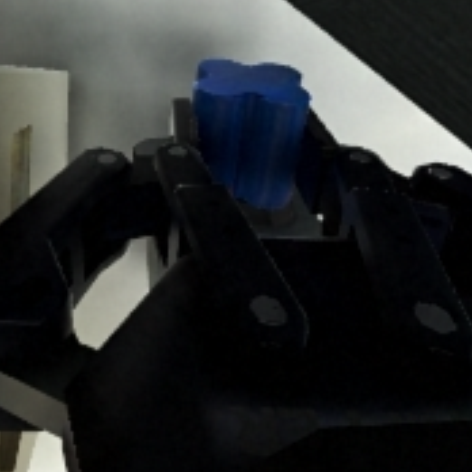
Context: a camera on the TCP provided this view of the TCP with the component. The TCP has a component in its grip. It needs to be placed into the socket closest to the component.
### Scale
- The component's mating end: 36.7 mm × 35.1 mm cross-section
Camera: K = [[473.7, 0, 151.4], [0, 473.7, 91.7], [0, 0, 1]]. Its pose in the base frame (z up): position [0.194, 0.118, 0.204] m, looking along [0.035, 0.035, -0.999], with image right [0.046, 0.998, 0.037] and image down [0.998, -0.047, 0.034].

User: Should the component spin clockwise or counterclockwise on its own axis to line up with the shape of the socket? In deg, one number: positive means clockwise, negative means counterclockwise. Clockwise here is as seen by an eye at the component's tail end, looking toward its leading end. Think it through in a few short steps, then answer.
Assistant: Across its leading end, its midline runs from (187, 172) to (287, 183)
Matched to the socket, that would run from (187, 177) to (285, 179)
So it's rolled about 10° clockwise
Answer: -10

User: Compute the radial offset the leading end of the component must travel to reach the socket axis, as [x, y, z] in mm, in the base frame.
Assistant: [-0.1, 0.1, -0.3]

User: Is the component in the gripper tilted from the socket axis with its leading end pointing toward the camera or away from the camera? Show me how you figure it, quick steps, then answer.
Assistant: If it were straight, the component would be seen about 53° from end-on
It's seen about 57° from end-on
Its tail end leans 57 - 53 = 4° away from the camera, so its leading end points toward the camera
Answer: Toward

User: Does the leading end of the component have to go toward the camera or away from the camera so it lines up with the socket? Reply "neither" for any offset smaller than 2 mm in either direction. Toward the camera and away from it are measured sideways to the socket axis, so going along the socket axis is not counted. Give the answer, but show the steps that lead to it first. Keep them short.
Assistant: Leading end at (236, 178), socket at (234, 192)
Gap along the axis ≈ 6.7 mm
Pushed straight in, it lands at (234, 192)
Its miss has a component of 0.5 px toward the camera
Scale that way ≈ 1.68 px/mm
Offset = 0.5 / 1.68 = 0.3 mm
Answer: neither

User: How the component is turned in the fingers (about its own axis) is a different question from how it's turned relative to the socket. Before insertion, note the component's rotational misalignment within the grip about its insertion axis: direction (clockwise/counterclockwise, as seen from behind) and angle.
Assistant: Clockwise, 7°

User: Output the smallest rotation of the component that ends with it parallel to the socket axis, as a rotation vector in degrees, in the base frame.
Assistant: [0, 4, 0]

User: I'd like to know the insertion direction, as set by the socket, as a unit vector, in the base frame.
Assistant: [0.90, -0.06, -0.43]
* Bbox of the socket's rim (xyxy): [182, 163, 291, 226]
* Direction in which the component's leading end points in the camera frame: [-0.04, 0.91, 0.40]
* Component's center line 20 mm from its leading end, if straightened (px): (243, 132)
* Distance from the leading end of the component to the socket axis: 0.3 mm
